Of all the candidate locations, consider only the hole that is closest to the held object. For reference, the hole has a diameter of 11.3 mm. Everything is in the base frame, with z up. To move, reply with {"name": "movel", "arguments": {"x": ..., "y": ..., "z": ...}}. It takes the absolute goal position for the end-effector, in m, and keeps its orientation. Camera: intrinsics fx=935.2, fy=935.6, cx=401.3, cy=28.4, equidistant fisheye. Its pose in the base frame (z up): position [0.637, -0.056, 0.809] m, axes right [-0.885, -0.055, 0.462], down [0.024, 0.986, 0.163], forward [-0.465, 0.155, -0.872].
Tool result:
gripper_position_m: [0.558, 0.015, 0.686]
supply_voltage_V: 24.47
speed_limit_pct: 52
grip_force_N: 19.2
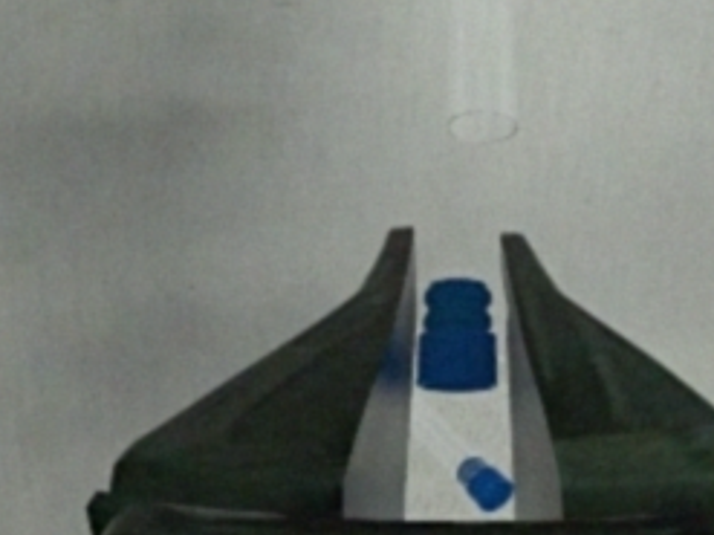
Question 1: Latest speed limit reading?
52%

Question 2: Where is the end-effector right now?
[0.558, 0.015, 0.686]

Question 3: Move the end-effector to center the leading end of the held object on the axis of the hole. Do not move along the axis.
{"name": "movel", "arguments": {"x": 0.557, "y": 0.012, "z": 0.691}}
